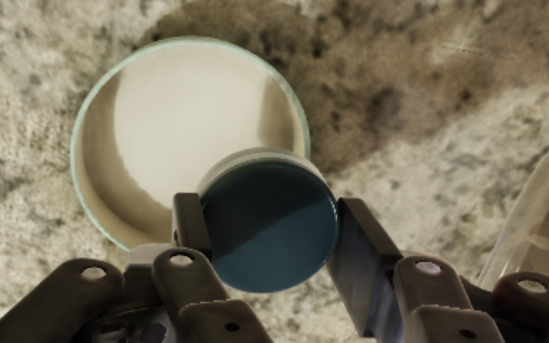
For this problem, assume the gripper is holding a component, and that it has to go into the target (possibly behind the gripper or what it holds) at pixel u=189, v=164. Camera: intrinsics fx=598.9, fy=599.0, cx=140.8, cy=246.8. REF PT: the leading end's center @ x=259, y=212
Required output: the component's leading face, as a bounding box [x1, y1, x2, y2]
[189, 145, 330, 273]
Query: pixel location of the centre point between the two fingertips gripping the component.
x=260, y=225
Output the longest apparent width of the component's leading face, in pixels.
142
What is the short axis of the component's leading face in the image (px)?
125
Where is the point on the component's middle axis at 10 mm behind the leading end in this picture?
x=264, y=228
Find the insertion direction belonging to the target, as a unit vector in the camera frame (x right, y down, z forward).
[0.03, -0.48, 0.88]
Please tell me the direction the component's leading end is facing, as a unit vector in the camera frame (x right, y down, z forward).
[0.05, -0.47, 0.88]
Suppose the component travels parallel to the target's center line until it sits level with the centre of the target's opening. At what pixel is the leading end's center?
x=252, y=191
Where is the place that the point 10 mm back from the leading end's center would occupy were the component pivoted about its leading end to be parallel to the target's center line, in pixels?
x=264, y=228
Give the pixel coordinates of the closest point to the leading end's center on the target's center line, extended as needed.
x=191, y=183
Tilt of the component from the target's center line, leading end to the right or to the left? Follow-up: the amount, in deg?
0.8° right
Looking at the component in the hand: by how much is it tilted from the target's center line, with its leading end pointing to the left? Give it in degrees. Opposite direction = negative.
-0.8
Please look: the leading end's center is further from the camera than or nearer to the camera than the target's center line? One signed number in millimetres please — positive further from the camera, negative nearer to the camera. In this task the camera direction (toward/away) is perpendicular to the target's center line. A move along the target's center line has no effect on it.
+14.0
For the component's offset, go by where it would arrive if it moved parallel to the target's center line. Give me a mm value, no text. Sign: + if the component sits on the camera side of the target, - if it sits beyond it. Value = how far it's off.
-14.0
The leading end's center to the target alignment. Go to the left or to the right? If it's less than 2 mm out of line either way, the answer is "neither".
Left
